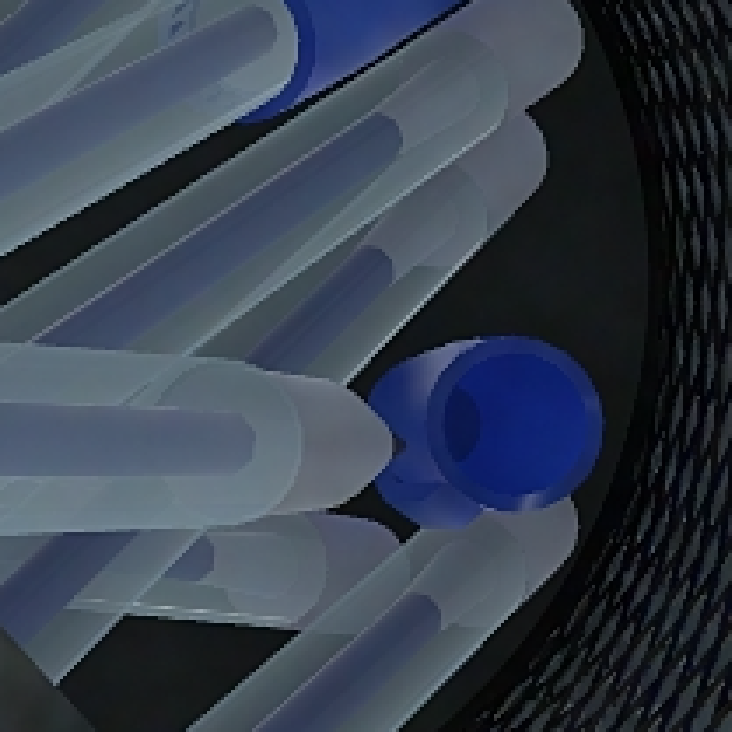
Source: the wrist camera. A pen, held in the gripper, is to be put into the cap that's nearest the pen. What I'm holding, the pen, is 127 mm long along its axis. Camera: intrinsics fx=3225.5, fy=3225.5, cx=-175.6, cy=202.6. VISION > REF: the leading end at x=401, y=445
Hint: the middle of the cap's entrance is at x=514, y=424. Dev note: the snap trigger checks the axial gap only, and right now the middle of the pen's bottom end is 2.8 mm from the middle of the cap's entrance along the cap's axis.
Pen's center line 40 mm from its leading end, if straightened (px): x=514, y=456
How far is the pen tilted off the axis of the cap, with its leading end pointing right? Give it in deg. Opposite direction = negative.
24.9
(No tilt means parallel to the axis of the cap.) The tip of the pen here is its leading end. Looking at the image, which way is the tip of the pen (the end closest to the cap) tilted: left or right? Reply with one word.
right
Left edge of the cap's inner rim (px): x=442, y=424
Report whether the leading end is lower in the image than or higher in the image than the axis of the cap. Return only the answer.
Lower
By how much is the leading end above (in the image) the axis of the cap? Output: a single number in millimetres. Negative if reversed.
-1
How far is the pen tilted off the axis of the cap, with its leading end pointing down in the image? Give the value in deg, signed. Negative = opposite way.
0.9
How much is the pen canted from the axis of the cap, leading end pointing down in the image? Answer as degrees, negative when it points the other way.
0.9
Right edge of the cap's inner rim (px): x=587, y=424
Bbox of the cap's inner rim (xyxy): [442, 353, 587, 495]
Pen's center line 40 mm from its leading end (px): x=90, y=439
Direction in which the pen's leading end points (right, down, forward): [0.48, 0.07, 0.88]
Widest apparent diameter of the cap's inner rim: 145 px
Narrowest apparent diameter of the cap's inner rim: 140 px
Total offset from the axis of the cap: 6 mm
